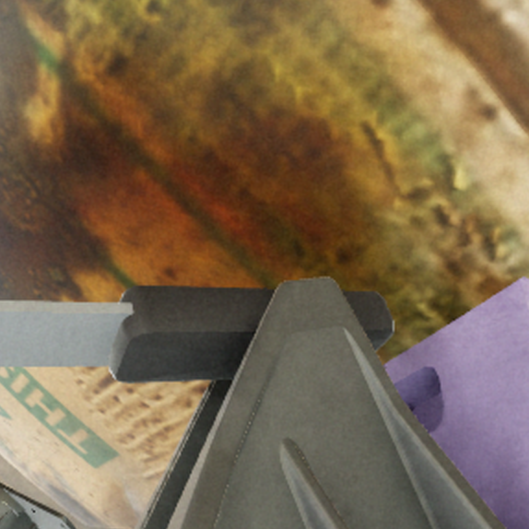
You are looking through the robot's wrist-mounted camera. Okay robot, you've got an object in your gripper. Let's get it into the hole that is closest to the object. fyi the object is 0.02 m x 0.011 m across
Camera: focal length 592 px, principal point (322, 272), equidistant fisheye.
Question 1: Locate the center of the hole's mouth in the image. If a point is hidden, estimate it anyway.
(402, 411)
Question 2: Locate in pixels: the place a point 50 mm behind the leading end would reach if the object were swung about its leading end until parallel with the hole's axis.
(158, 256)
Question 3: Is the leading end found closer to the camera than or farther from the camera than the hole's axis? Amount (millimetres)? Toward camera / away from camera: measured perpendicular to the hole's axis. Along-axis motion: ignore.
Farther, 3 mm
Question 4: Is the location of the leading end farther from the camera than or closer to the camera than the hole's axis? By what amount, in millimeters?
Farther, 3 mm
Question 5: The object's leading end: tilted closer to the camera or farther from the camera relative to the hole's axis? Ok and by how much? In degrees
Farther, 2 degrees
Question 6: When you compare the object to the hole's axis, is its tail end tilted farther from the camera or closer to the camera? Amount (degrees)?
Closer, 2 degrees
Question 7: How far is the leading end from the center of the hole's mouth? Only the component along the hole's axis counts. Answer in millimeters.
13 mm
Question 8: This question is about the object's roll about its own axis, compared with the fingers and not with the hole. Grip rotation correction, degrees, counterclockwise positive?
-6°
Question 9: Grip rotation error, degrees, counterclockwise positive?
+6°
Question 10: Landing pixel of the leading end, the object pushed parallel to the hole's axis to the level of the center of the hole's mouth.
(413, 346)
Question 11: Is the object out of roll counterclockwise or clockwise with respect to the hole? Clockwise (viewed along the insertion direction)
Counterclockwise
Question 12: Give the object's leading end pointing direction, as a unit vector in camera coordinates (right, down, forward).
[0.84, 0.04, 0.55]
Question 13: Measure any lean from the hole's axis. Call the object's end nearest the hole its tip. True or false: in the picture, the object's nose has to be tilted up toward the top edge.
False
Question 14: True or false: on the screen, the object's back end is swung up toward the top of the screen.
False
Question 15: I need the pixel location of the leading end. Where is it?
(372, 332)
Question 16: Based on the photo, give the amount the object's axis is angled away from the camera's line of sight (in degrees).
52 degrees
